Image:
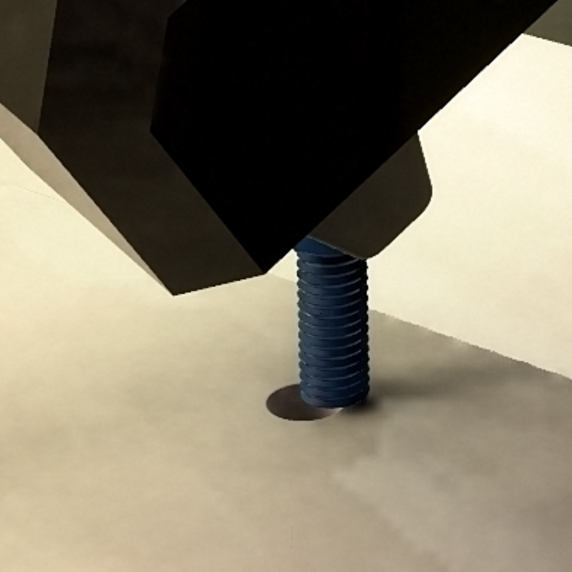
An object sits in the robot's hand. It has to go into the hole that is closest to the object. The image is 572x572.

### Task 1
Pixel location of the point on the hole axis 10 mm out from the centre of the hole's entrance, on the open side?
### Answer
(301, 324)
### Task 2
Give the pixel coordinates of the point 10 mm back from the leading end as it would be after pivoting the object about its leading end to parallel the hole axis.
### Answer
(330, 315)
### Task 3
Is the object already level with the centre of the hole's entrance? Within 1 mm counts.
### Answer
Yes
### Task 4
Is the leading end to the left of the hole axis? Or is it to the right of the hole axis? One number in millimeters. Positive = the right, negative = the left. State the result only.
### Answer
3.4
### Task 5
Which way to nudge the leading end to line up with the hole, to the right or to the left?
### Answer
Left
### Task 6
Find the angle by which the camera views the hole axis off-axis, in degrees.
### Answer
61.5
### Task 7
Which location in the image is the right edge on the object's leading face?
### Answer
(369, 391)
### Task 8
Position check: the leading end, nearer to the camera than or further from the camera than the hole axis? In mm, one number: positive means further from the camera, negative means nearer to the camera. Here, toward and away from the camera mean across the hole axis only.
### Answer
0.4
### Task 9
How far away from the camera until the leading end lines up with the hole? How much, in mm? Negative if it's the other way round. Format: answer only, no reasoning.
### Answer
-0.4
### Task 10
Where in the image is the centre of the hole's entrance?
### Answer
(305, 400)
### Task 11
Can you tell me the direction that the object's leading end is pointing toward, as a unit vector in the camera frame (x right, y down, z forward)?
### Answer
[0.00, 0.91, 0.40]
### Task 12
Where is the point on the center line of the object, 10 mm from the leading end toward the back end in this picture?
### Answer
(333, 314)
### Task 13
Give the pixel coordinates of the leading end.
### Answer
(334, 392)
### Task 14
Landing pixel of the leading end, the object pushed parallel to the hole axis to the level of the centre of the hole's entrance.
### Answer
(334, 397)
